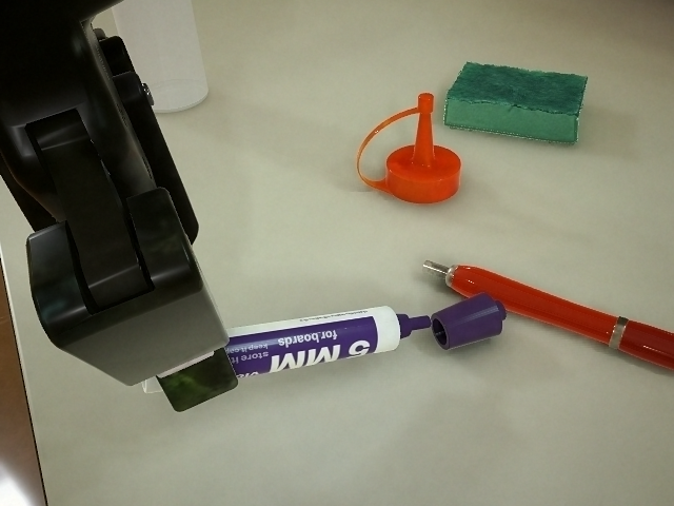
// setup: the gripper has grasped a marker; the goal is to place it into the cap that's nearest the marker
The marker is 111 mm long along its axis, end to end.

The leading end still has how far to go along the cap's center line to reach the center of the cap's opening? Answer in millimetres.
3.8 mm

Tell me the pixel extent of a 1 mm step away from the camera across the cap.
0.9

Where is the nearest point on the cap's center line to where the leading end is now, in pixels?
[431, 334]

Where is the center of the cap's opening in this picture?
[439, 331]

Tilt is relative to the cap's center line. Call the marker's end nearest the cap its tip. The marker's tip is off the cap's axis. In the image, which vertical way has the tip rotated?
Down

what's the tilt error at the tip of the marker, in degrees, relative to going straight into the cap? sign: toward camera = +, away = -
-11°

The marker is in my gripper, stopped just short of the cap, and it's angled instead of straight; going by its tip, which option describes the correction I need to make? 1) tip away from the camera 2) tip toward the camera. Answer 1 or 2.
2

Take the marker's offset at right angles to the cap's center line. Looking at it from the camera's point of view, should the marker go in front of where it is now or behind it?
behind

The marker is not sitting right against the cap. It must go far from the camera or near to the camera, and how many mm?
Far from the camera, by 5.8 mm.

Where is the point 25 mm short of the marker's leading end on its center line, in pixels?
[375, 330]

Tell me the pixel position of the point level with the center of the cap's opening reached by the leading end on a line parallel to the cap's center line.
[440, 317]

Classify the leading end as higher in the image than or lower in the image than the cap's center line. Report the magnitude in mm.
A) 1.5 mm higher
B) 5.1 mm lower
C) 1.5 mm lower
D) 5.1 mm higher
D

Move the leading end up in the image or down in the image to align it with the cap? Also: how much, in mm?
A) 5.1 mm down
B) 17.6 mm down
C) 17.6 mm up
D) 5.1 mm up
A

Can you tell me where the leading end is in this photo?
[431, 320]

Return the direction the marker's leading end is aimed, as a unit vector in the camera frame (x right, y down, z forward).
[0.91, -0.09, 0.41]

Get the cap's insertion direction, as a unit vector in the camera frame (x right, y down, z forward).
[0.92, -0.28, 0.27]
